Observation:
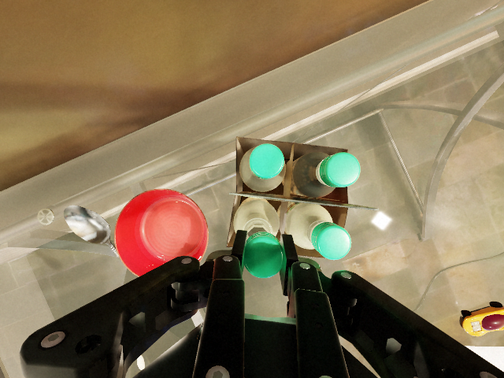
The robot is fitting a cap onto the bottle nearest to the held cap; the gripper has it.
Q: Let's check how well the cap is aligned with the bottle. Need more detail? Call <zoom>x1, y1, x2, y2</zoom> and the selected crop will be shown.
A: <zoom>220, 190, 320, 290</zoom>
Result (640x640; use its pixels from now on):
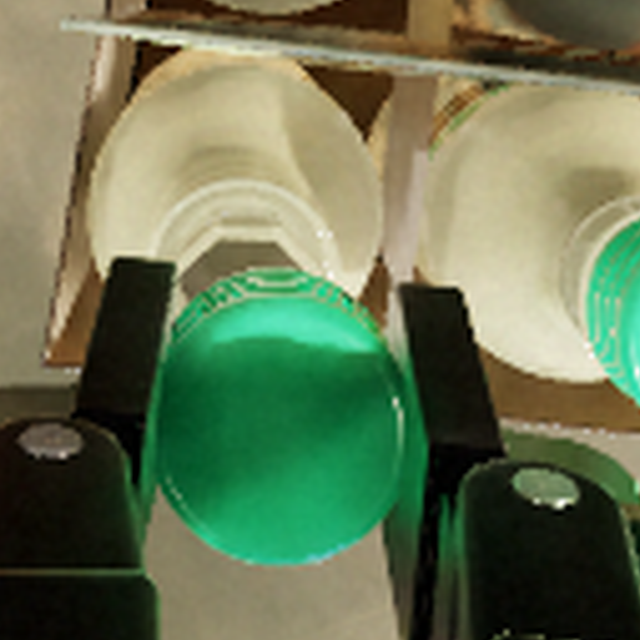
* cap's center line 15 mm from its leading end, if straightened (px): [281, 433]
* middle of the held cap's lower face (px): [274, 387]
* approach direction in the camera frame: [0.00, -0.01, 1.00]
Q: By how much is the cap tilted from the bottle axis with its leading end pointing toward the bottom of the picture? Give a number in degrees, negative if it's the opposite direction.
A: 2
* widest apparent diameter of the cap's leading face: 244 px
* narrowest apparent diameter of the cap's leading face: 240 px
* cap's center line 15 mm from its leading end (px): [280, 427]
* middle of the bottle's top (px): [245, 309]
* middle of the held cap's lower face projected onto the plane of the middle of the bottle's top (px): [269, 354]
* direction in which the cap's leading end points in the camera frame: [0.01, 0.02, 1.00]
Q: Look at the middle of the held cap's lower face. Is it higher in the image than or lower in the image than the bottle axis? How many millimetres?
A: lower, 5.3 mm
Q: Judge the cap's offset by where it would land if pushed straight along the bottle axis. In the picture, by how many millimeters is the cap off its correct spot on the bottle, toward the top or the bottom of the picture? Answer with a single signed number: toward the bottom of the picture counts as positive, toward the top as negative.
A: +5.3 mm
